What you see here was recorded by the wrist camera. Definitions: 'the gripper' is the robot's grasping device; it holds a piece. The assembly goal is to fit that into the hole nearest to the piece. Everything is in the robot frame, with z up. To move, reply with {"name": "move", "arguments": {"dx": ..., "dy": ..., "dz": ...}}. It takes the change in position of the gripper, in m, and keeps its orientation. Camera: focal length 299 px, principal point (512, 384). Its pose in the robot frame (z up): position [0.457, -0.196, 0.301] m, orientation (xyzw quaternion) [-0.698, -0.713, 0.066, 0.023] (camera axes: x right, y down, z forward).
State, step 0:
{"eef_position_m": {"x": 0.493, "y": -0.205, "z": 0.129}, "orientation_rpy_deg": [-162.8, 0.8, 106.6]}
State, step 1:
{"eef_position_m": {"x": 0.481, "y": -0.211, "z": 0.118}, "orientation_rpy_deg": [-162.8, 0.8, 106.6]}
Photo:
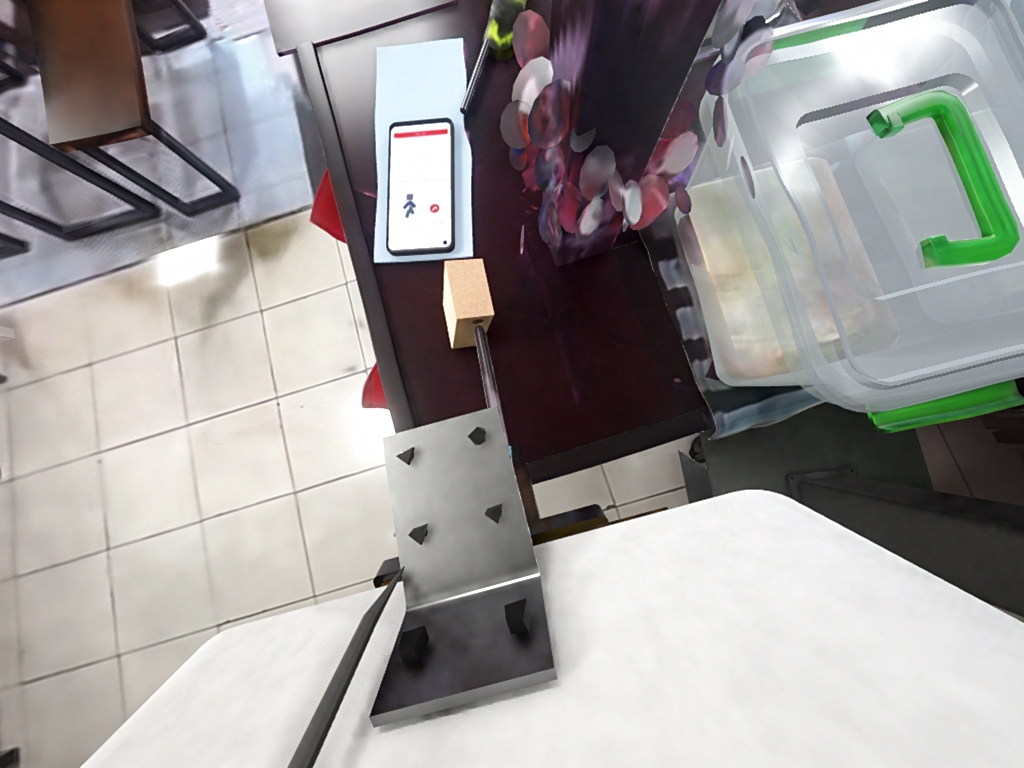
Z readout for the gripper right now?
0.118

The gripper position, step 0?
{"x": 0.493, "y": -0.205, "z": 0.129}

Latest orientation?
[-162.8, 0.8, 106.6]
